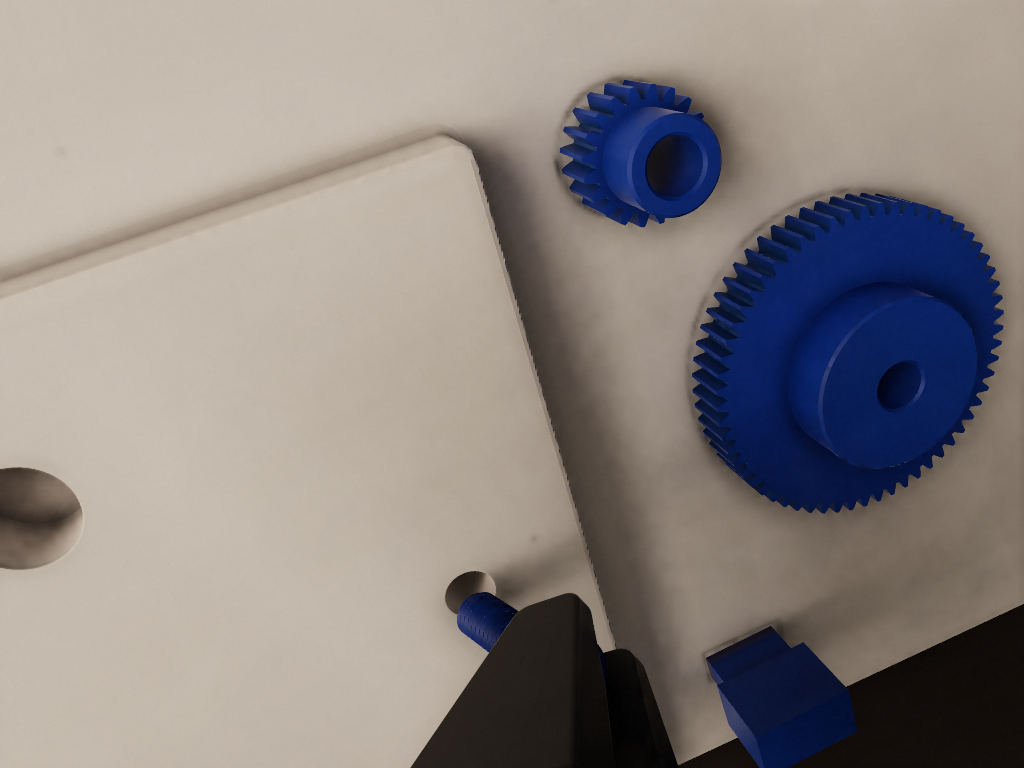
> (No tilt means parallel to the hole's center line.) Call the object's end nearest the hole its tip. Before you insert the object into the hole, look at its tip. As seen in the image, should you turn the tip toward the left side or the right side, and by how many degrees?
The right side, 18 degrees
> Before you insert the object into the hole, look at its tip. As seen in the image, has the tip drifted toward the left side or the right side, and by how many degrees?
The left side, 18 degrees
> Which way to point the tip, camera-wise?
Toward the camera.
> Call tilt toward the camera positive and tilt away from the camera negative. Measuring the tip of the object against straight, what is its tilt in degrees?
-5°
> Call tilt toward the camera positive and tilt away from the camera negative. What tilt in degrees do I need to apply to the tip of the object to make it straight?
+5°
